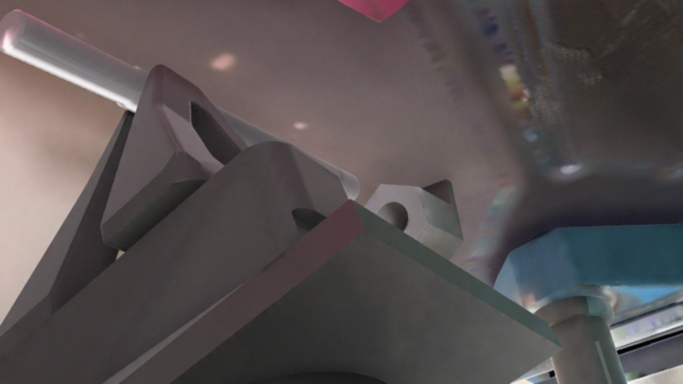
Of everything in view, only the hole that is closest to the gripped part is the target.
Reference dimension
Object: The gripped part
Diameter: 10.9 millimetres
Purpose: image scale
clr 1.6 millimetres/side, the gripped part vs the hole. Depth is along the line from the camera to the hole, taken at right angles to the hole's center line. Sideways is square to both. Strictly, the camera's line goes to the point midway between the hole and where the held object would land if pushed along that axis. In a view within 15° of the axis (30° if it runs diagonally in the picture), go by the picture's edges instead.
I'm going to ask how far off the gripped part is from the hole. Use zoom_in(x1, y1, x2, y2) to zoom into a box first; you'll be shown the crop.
zoom_in(310, 130, 440, 260)
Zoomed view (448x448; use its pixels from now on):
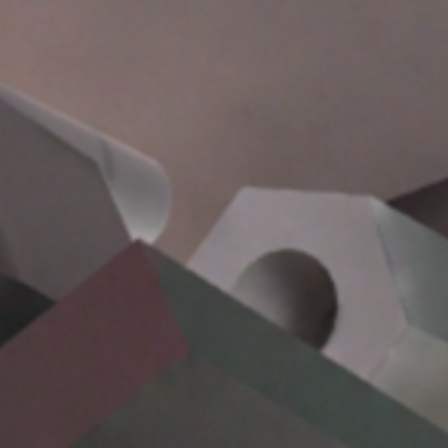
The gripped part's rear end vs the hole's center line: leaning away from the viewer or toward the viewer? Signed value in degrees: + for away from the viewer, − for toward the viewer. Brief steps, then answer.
Leading end at (130, 206)
10 mm back along its center line: (79, 182)
If it were straight, that would be at (78, 182)
The difference has a component of 0.7 px toward the viewer
At about 7.86 px/mm, that's 0.7 / 7.86 = 0.1 mm
Its rear end leans asin(0.1 / 10) = 1° that way, so its leading end points away from the viewer
So: -1
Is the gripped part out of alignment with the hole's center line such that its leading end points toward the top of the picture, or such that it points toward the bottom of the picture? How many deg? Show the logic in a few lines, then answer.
Leading end at (130, 206)
10 mm back along its center line: (79, 182)
If it were straight, that would be at (78, 182)
The difference has a component of 0.0 px toward the bottom of the picture
At about 9.84 px/mm, that's 0.0 / 9.84 = 0.0 mm
Its rear end leans asin(0.0 / 10) = 0° that way
So: 0°
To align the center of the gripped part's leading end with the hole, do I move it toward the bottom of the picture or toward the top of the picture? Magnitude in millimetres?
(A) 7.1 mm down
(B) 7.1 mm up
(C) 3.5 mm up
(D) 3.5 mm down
D
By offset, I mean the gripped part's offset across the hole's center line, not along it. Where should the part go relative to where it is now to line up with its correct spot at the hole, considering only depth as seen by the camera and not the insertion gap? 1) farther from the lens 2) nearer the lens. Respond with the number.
2
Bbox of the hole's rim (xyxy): [224, 248, 338, 375]
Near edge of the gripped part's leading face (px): (170, 224)
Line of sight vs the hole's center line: 32°
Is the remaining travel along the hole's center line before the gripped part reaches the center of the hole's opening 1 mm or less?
No
